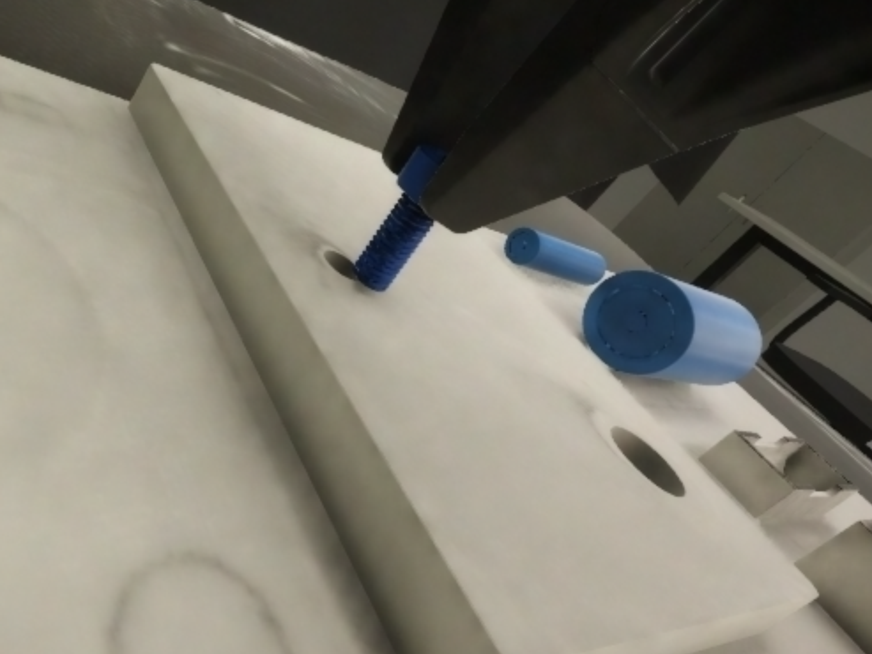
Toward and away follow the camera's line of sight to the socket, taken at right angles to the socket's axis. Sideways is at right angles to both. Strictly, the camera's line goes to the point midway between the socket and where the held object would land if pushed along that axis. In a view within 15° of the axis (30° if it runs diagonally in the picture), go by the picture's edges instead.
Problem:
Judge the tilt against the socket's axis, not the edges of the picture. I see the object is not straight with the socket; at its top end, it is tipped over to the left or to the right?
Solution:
It is tipped to the left.
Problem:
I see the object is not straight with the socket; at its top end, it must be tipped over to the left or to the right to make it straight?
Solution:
It must be tipped to the right.
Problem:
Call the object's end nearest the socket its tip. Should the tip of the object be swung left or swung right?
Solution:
It should be swung left.
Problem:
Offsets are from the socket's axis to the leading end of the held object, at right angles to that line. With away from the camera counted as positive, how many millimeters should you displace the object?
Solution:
1.6 mm
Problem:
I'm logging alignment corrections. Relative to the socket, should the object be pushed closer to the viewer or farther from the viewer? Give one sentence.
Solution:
It should be pushed farther from the viewer.
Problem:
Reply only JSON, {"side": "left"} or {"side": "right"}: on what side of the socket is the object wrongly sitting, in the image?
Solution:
{"side": "right"}
